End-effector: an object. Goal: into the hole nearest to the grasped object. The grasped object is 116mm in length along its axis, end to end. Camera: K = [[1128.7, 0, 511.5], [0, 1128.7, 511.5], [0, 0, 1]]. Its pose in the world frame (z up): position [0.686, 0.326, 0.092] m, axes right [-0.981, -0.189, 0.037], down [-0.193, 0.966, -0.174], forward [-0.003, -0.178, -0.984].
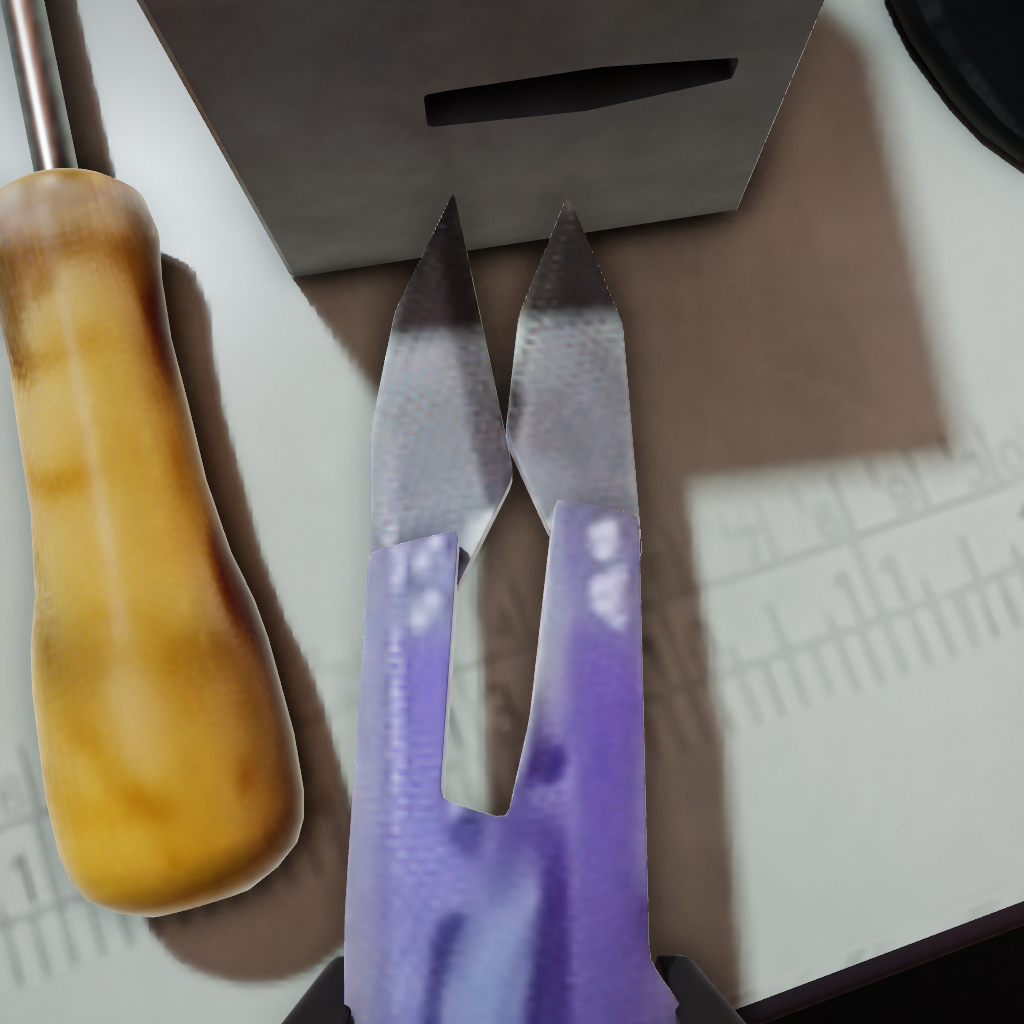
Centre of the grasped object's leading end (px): x=509, y=197
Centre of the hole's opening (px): x=581, y=91
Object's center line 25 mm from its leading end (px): x=505, y=412
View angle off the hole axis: 61°
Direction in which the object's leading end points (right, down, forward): [0.02, -0.95, 0.32]
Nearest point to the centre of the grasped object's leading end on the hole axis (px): x=587, y=125
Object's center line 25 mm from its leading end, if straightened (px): x=546, y=422
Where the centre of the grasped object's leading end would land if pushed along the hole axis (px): x=504, y=166

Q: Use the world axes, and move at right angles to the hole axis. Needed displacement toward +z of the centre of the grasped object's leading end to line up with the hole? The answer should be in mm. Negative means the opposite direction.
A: 13.2

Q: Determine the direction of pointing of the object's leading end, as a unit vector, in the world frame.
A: [0.16, -0.98, -0.15]

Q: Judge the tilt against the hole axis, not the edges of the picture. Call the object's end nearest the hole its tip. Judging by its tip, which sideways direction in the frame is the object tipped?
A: Right

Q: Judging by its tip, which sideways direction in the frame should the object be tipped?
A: Left

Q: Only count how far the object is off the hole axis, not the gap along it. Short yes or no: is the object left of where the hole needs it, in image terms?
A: Yes

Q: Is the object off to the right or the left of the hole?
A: It's off to the left.

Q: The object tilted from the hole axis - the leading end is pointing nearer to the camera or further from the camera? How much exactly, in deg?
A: Further, 10°

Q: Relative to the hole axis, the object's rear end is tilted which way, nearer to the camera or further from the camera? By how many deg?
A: Nearer, 10°

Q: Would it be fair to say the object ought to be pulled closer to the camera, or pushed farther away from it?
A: pulled
